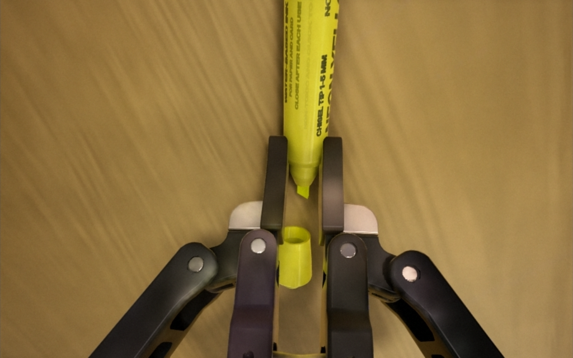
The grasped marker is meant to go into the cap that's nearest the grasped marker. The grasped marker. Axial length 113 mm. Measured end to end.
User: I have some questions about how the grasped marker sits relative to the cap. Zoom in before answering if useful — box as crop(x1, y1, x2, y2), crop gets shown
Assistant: crop(230, 80, 410, 260)
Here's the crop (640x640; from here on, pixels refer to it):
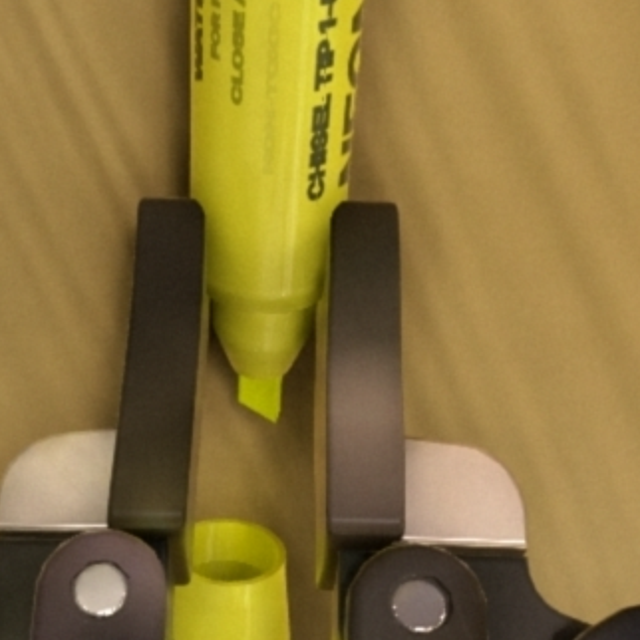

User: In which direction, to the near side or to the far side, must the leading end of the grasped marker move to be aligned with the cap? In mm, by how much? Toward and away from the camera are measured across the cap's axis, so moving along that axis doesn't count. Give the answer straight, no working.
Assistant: 3.0 mm to the near side

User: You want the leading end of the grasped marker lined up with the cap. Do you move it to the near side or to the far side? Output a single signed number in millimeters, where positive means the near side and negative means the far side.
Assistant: 3.0

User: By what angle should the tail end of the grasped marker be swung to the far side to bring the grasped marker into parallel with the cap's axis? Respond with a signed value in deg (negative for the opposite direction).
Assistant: 10.2

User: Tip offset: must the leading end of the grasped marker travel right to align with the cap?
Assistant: No

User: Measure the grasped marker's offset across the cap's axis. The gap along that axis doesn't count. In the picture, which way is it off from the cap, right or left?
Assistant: right

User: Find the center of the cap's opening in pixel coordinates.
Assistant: (227, 550)

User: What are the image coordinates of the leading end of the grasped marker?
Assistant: (266, 414)

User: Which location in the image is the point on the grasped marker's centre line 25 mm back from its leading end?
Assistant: (275, 238)

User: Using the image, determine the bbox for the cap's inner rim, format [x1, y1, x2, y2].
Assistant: [176, 522, 278, 581]

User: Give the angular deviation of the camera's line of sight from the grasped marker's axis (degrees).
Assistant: 51.4

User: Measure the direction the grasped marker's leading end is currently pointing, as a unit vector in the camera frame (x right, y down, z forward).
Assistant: [-0.01, 0.81, 0.58]

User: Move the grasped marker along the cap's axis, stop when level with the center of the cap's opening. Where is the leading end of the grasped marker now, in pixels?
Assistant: (258, 539)

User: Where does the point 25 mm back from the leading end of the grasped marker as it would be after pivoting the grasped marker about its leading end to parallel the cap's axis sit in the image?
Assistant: (277, 221)

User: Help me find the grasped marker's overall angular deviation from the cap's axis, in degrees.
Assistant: 10.2
